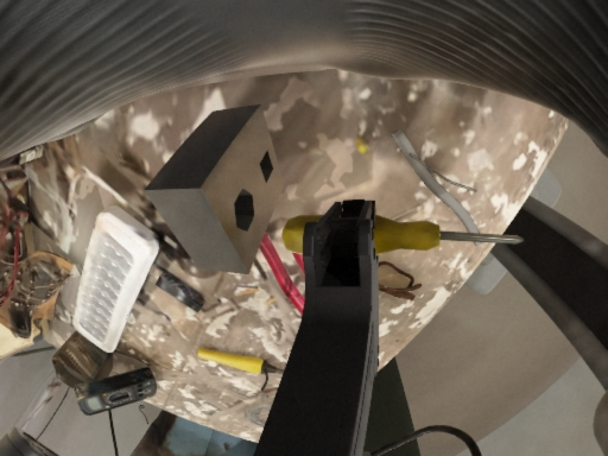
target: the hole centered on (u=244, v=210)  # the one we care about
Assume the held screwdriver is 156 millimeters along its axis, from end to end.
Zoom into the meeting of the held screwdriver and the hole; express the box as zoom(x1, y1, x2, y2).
zoom(160, 40, 460, 340)
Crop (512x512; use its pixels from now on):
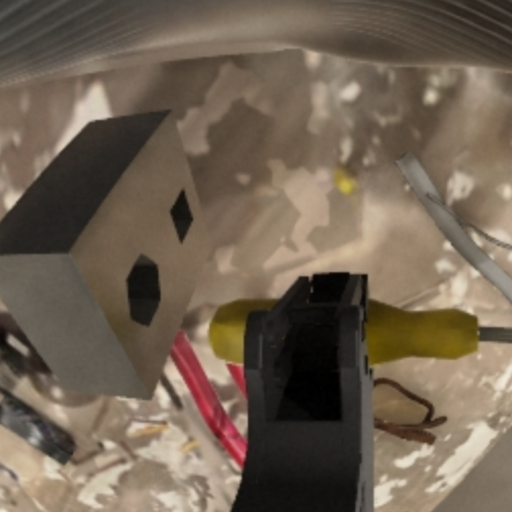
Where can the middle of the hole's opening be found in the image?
(144, 290)
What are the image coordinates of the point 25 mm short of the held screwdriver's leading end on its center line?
(275, 334)
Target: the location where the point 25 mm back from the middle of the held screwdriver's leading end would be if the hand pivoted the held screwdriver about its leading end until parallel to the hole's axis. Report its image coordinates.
(276, 337)
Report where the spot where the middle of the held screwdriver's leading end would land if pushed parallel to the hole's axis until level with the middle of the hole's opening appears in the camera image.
(165, 330)
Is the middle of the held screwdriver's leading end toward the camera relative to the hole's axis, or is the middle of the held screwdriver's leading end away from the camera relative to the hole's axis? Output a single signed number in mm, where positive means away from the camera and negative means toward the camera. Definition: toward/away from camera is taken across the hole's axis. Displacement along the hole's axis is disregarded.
19.2
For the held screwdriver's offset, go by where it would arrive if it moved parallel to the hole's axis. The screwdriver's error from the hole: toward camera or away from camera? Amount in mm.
Away from camera, 19.2 mm.
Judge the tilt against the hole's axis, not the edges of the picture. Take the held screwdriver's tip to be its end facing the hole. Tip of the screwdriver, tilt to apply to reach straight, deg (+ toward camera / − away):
4°
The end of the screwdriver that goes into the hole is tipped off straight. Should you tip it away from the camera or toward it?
toward
